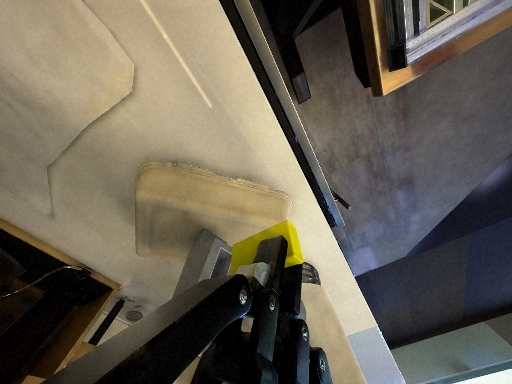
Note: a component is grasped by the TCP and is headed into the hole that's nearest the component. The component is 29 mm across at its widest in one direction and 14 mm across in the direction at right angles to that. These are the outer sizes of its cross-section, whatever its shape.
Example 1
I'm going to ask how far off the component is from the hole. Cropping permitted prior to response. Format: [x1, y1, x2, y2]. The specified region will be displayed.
[160, 190, 330, 360]
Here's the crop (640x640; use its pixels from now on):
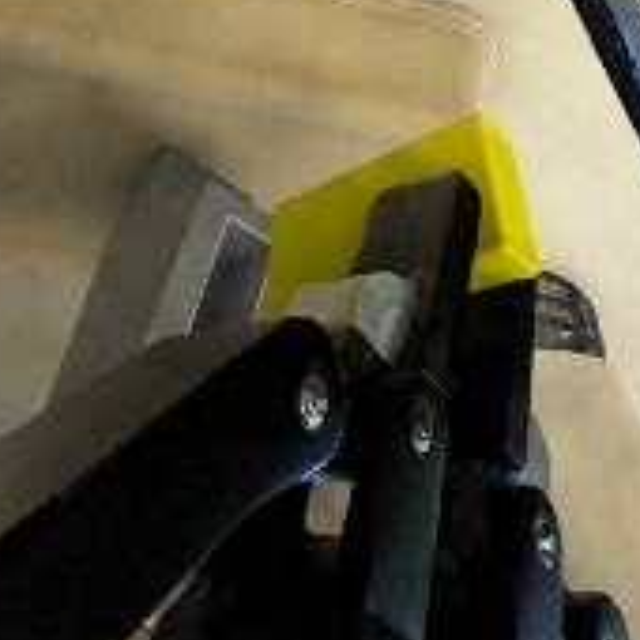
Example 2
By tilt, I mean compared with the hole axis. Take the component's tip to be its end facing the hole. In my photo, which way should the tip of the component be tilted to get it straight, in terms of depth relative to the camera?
Away from the camera
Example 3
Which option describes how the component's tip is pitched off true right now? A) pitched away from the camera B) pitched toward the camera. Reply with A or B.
B
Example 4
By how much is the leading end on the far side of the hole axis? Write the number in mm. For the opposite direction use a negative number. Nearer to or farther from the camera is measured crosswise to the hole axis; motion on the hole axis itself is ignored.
-4.1
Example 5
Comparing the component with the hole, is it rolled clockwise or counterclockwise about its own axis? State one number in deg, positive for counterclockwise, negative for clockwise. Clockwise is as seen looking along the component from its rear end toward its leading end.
8
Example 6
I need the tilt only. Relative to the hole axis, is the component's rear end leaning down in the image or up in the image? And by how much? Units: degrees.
2° up
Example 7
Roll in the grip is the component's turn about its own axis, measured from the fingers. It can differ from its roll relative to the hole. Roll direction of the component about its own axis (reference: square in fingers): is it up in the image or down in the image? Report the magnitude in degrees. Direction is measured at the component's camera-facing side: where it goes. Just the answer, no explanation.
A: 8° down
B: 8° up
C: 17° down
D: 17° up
C
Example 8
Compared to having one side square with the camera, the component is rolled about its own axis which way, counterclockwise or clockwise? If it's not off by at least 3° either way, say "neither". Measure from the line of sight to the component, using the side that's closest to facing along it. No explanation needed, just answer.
Clockwise
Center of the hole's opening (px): (234, 289)
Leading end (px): (287, 273)
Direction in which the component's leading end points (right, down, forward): [-0.78, 0.47, 0.42]
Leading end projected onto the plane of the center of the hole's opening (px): (221, 295)
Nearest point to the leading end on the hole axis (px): (300, 267)
